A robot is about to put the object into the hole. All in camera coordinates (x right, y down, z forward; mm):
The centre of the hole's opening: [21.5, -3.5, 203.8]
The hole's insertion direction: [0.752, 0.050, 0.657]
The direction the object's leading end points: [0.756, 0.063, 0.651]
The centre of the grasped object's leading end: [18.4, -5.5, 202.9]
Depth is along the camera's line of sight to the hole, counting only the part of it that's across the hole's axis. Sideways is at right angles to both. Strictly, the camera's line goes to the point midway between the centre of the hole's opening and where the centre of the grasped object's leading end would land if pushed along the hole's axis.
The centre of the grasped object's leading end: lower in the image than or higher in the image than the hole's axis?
Higher

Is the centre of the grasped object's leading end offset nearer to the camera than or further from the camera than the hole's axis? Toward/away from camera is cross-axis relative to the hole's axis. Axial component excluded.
Further

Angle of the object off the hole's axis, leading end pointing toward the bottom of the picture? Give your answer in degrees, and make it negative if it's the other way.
+0.7

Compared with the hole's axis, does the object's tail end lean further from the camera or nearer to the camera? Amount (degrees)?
0.5 degrees further
